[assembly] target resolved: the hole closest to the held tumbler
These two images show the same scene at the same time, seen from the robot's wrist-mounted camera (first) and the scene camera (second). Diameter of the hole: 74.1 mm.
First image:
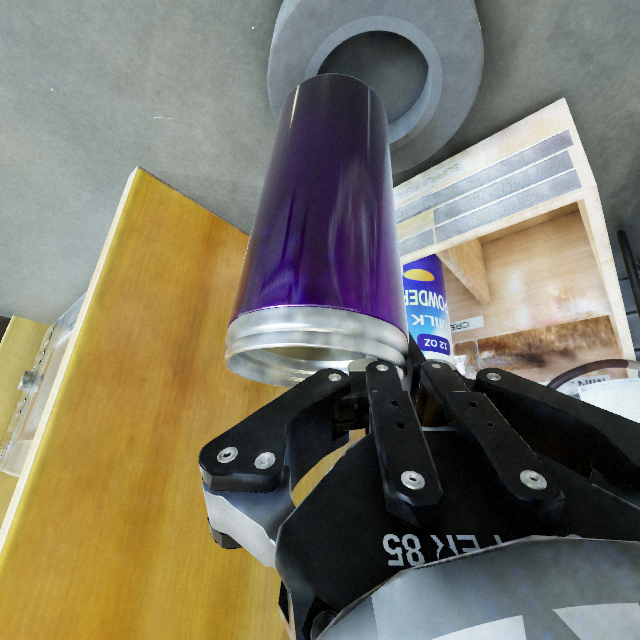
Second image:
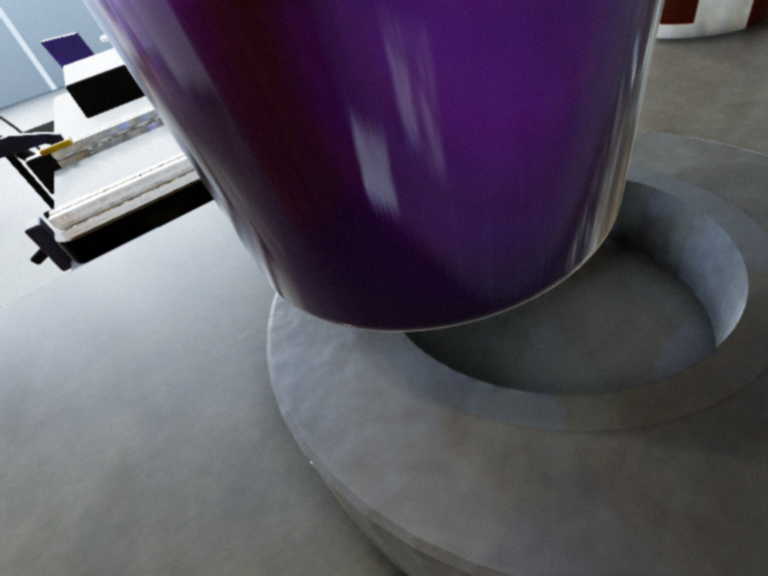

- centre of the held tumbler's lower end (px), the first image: (332,126)
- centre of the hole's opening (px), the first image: (370,98)
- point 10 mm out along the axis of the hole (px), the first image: (370,109)
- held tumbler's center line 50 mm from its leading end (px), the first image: (328,187)
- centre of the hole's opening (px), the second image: (541,254)
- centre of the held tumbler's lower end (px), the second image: (426,209)
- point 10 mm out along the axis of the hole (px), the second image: (542,218)
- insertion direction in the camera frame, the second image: [0.22, 0.73, 0.65]
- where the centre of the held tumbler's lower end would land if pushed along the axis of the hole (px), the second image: (439,281)
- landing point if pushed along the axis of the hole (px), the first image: (333,106)
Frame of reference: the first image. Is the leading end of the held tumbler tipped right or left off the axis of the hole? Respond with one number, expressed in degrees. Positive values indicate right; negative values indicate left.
1
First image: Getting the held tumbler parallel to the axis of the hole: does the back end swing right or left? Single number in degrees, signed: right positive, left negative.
1
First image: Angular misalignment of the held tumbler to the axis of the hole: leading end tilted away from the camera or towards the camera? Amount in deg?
towards, 1°
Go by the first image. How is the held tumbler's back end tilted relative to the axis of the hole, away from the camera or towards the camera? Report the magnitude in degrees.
away, 1°
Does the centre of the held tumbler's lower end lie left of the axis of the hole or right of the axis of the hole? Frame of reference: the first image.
left
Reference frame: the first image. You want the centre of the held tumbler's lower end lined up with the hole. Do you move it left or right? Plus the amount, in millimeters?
right, 23.7 mm
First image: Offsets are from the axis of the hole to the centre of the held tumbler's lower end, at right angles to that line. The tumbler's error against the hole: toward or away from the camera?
Away
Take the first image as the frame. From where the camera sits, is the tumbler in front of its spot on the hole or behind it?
behind
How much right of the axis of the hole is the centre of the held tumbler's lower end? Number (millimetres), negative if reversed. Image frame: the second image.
-23.0
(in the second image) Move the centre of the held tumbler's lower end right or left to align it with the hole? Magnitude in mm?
right, 23.0 mm
